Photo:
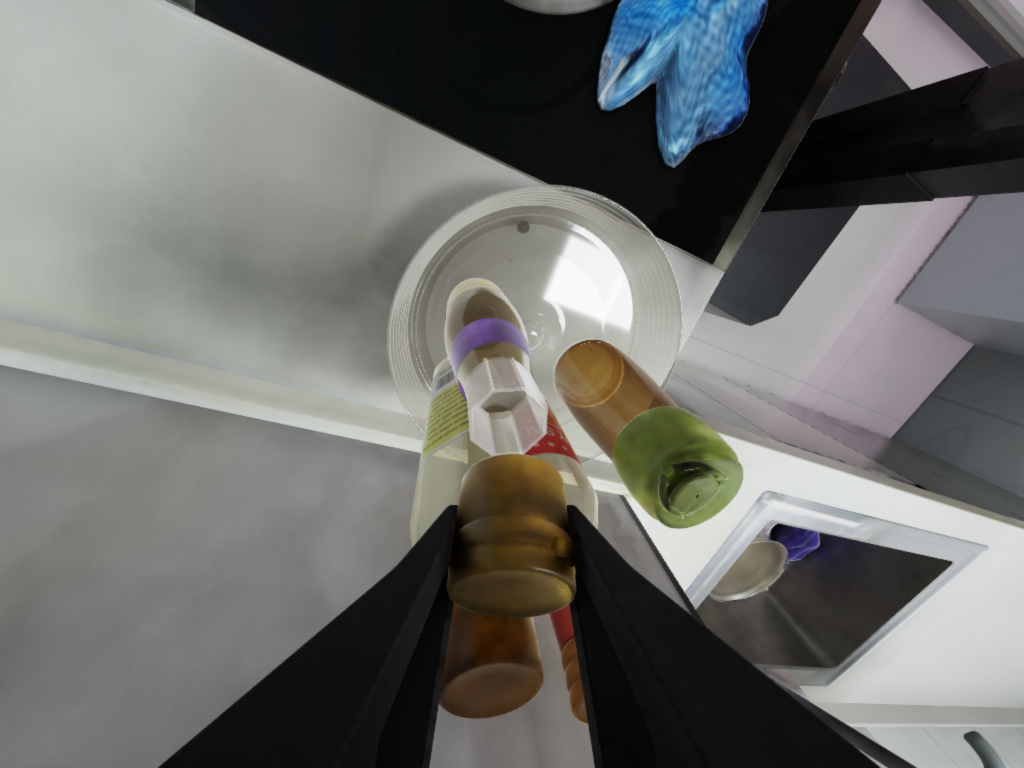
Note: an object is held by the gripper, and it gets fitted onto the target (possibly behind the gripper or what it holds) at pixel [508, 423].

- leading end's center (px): [512, 486]
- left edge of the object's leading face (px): [463, 490]
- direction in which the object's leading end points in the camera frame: [0.01, -0.61, 0.79]
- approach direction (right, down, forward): [-0.15, -0.40, 0.90]
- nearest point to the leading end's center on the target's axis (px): [513, 440]
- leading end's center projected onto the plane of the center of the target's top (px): [508, 467]

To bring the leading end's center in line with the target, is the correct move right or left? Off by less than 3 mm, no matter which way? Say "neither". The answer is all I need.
right

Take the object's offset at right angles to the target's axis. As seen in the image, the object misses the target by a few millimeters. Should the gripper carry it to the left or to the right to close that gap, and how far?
To the right, 3.7 mm

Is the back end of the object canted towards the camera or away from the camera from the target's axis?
away

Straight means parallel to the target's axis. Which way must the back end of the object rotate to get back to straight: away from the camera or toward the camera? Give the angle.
Toward the camera, 12°

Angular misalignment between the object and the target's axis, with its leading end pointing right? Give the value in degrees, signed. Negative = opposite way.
12

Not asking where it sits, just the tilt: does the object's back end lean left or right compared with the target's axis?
left

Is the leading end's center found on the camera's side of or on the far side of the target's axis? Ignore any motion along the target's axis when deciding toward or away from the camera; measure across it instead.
far side

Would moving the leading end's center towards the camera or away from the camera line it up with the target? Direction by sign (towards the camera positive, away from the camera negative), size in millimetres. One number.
17.7
